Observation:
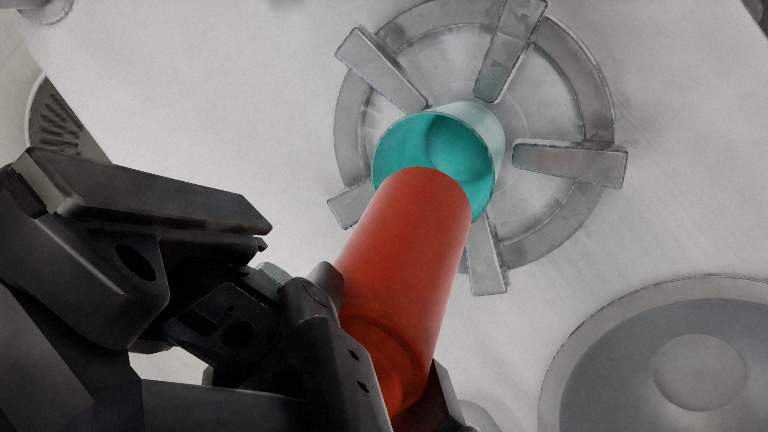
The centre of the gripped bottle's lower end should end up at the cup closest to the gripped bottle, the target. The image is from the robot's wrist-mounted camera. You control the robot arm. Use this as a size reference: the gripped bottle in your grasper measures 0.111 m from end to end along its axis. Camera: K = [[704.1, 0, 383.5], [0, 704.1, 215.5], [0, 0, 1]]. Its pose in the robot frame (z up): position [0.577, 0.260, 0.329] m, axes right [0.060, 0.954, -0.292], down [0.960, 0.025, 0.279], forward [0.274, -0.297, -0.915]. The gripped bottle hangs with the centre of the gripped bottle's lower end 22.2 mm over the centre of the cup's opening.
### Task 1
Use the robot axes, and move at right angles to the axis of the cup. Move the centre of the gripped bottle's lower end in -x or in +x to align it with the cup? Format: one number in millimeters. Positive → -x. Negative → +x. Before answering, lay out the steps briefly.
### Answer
Move right ≈ -2.3 mm, along [0.06, 1.00, 0.00]
Move down in the image ≈ -7.8 mm, along [1.00, -0.06, 0.00]
x: -2.3 × 0.06 + -7.8 × 1.0 = -7.9 mm
=> 7.9
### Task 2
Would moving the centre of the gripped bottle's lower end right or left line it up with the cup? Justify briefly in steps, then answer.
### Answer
Leading end at (422, 212), cup at (430, 175)
Gap along the axis ≈ 22.2 mm
Pushed straight in, it lands at (436, 195)
Its miss has a component of 6.0 px right
Scale that way ≈ 2.62 px/mm
Offset = 6.0 / 2.62 = 2.3 mm
=> Left
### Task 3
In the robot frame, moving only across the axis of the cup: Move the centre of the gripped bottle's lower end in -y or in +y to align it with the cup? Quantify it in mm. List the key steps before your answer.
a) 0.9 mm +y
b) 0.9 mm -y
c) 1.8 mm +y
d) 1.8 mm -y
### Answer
Move right ≈ -2.3 mm, along [0.06, 1.00, 0.00]
Move down in the image ≈ -7.8 mm, along [1.00, -0.06, 0.00]
y: -2.3 × 1.0 + -7.8 × -0.06 = -1.8 mm
=> d
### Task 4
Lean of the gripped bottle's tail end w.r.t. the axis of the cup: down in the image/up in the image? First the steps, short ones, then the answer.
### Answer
Leading end at (422, 212)
50 mm back along its center line: (388, 290)
If it were straight, that would be at (378, 261)
The difference has a component of 29.1 px down in the image
At about 3.3 px/mm, that's 29.1 / 3.3 = 8.8 mm
Its tail end leans asin(8.8 / 50) = 10° that way, so its leading end points up in the image
=> Down
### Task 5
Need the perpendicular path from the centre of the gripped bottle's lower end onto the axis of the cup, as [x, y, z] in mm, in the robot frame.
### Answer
[-7.9, -1.8, 0.0]
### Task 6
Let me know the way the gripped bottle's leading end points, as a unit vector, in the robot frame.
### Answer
[-0.18, -0.04, -0.98]
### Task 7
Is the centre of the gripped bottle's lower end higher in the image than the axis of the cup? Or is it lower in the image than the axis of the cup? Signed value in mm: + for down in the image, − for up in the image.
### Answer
7.8
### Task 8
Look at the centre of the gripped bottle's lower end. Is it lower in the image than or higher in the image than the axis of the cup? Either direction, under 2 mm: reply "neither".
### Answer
Lower
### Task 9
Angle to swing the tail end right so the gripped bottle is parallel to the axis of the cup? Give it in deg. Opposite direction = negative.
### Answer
-3
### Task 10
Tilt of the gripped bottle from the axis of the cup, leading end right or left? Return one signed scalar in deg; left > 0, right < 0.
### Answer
3
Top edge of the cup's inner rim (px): (432, 113)
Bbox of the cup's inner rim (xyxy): [373, 114, 491, 233]
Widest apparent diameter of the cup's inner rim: 122 px
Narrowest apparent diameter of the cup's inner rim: 115 px
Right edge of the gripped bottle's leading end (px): (472, 215)
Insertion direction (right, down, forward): [0.29, -0.28, 0.91]
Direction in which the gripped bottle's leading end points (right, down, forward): [0.24, -0.45, 0.86]
